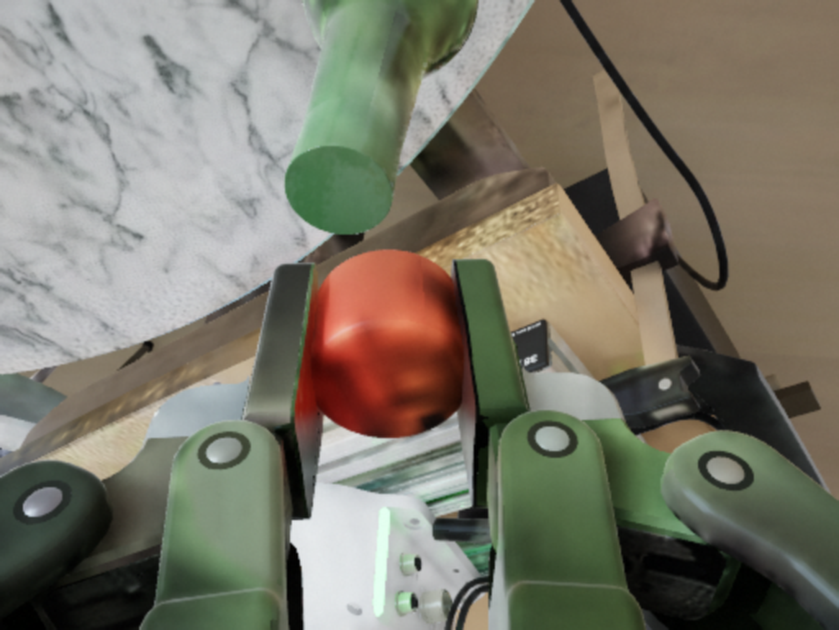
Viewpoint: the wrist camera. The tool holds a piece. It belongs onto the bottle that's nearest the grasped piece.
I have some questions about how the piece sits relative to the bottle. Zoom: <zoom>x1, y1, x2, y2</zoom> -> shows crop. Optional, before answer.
<zoom>70, 60, 510, 500</zoom>
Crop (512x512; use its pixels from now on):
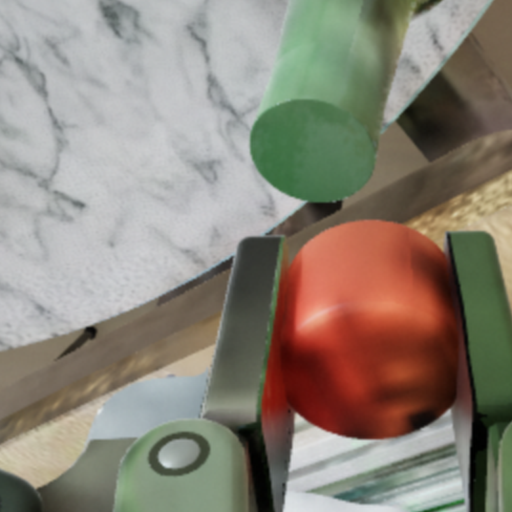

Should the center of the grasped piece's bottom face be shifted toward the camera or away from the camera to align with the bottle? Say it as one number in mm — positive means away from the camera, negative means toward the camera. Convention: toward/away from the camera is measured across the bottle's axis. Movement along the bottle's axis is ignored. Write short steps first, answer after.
Leading end at (371, 291), bottle at (312, 153)
Gap along the axis ≈ 28.2 mm
Pushed straight on, it lands at (389, 171)
Its miss has a component of 0.7 px away from the camera
Scale that way ≈ 4.79 px/mm
Offset = 0.7 / 4.79 = 0.1 mm
=> -0.1

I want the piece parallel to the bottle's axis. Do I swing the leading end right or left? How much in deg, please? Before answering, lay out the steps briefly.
Leading end at (371, 291)
10 mm back along its center line: (372, 336)
If it were straight, that would be at (363, 342)
The difference has a component of 7.4 px right
At about 7.34 px/mm, that's 7.4 / 7.34 = 1.0 mm
Its back end leans asin(1.0 / 10) = 6° that way, so its leading end points left
=> Right, 6°

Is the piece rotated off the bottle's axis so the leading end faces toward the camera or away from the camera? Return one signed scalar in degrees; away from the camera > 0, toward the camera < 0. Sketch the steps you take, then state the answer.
If it were straight, the piece would be seen about 46° from end-on
It's seen about 38° from end-on
Its back end leans 46 - 38 = 8° toward the camera, so its leading end points away from the camera
=> +8

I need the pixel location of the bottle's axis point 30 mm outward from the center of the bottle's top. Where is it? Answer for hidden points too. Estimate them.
(278, 280)

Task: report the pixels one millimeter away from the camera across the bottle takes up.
4.8
